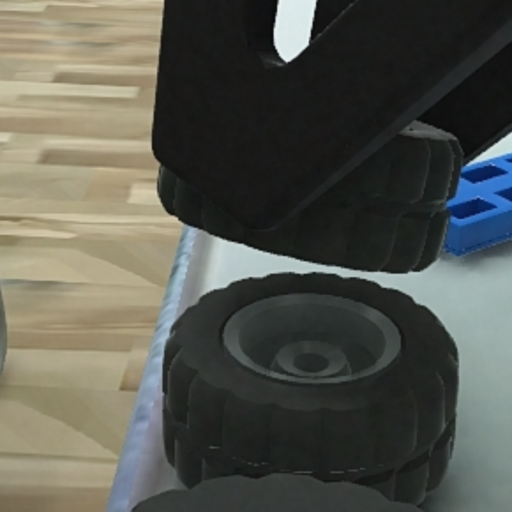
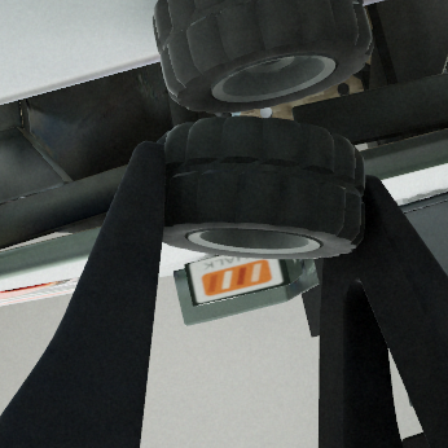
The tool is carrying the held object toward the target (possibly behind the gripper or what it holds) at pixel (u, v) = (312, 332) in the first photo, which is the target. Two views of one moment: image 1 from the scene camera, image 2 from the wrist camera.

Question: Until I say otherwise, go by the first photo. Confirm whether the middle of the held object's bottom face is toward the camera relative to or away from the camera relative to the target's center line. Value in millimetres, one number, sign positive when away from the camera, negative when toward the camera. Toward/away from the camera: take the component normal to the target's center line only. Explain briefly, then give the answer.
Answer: The first photo: leading end at [294, 236], target at [312, 332]
The second photo: leading end at [261, 149], target at [275, 83]
Let g be the gap along the axis, d the offset away from the first photo's camera, and s the offset to the right in the first photo
s ≈ -2.2 mm
In the first photo it looks 9.6 mm out along the axis: 0.87 g + 0.49 d = 9.6
In the second photo it looks -4.3 mm across the axis (right is positive): -1.0 d - 0.09 s = -4.3
Solving: g = 8.5 mm, d = 4.5 mm
Answer: 4.5
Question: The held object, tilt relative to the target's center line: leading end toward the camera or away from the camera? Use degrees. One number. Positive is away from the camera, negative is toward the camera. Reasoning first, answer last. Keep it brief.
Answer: If it were straight, the held object would be seen about 65° from end-on
It's seen about 80° from end-on
Its tail end leans 80 - 65 = 15° away from the camera, so its leading end points toward the camera
Answer: -15
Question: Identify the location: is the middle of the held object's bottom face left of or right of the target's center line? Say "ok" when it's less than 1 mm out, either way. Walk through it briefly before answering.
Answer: Leading end at [294, 236], target at [312, 332]
Gap along the axis ≈ 8.5 mm
Pushed straight on, it lands at [292, 309]
Its miss has a component of 21.4 px left
Scale that way ≈ 9.64 px/mm
Offset = 21.4 / 9.64 = 2.2 mm
Answer: left
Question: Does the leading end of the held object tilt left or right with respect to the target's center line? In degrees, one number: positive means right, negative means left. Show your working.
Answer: Leading end at [294, 236]
10 mm back along its center line: [316, 142]
If it were straight, that would be at [298, 146]
The difference has a component of 17.7 px right
At about 9.75 px/mm, that's 17.7 / 9.75 = 1.8 mm
Its tail end leans asin(1.8 / 10) = 10° that way, so its leading end points left
Answer: -10
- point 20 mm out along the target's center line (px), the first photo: [320, 149]
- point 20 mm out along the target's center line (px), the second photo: [308, 218]
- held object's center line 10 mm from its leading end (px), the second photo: [256, 217]
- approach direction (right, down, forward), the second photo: [-0.24, -0.96, 0.16]
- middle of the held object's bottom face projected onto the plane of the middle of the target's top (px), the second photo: [247, 95]
